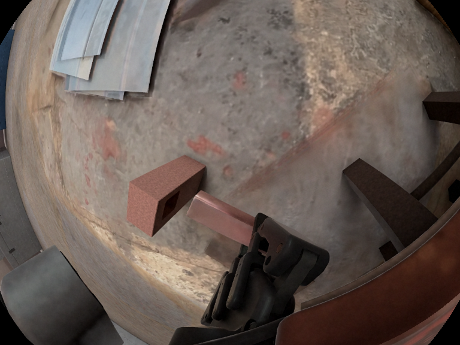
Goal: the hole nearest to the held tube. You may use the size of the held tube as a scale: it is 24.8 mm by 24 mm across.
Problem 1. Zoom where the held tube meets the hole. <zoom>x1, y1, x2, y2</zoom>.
<zoom>130, 150, 260, 280</zoom>
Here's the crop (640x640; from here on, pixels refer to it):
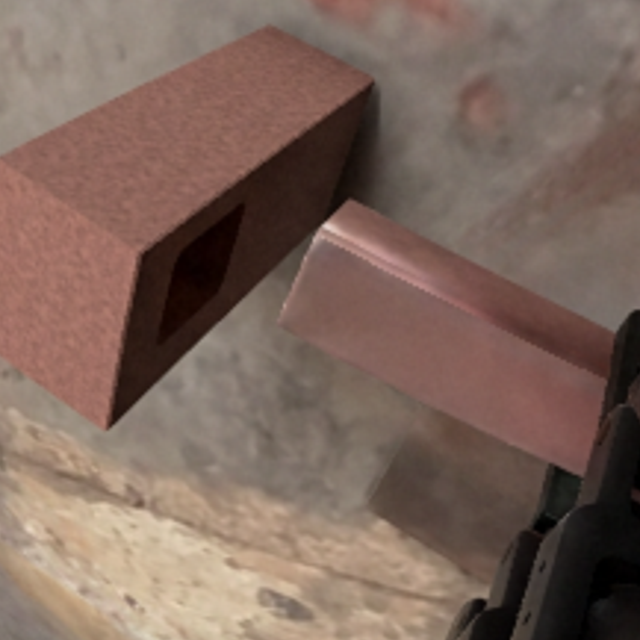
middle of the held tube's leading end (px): (313, 260)
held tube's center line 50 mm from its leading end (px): (530, 371)
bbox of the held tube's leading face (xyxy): [273, 195, 352, 330]
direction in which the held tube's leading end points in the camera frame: [-0.89, -0.45, 0.03]
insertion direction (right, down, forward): [-0.89, -0.45, 0.11]
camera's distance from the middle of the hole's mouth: 18.9 cm
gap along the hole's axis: 19.2 mm
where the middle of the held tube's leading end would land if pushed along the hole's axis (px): (236, 216)
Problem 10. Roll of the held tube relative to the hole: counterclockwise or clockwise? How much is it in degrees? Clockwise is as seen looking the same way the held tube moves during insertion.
clockwise, 10°
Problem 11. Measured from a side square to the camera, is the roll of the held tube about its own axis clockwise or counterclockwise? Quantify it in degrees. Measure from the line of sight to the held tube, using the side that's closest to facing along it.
counterclockwise, 27°
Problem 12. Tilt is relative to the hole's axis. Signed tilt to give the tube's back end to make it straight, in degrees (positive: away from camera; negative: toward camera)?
-4°
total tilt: 4°
